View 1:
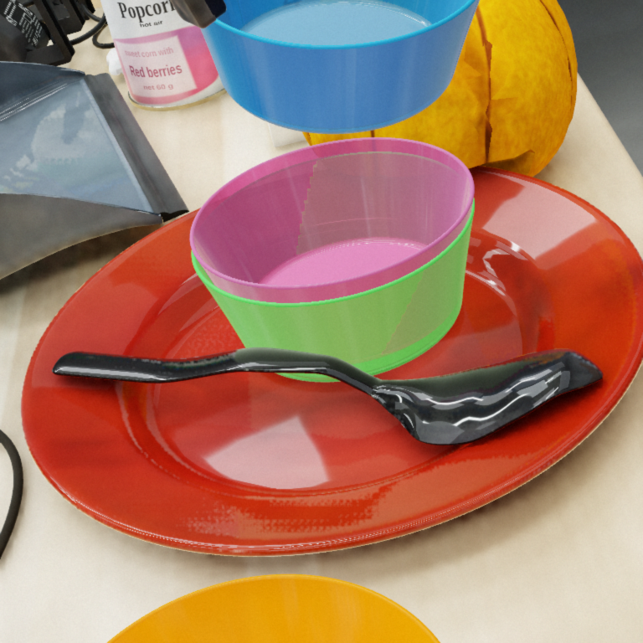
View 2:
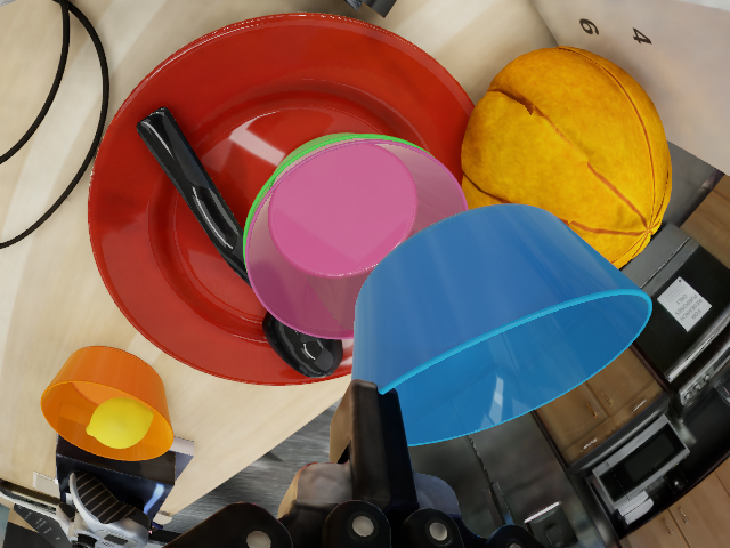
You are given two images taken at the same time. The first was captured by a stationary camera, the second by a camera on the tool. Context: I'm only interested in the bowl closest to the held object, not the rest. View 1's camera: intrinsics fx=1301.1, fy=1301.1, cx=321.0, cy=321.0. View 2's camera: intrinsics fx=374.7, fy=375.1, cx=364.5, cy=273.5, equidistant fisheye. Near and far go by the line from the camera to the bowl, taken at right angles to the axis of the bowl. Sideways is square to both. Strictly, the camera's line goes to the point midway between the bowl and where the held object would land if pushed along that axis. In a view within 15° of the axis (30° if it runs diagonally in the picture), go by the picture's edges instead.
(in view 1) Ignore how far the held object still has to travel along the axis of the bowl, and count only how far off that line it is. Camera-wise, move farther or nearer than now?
Nearer
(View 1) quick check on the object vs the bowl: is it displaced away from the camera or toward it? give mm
away from the camera, 29 mm
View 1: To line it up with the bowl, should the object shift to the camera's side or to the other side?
the camera's side
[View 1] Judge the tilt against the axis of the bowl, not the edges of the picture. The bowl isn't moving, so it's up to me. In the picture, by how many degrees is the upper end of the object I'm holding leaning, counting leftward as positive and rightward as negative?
-9°
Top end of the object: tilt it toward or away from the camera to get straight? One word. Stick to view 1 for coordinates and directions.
away
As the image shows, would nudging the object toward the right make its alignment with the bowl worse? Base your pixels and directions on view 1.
Yes
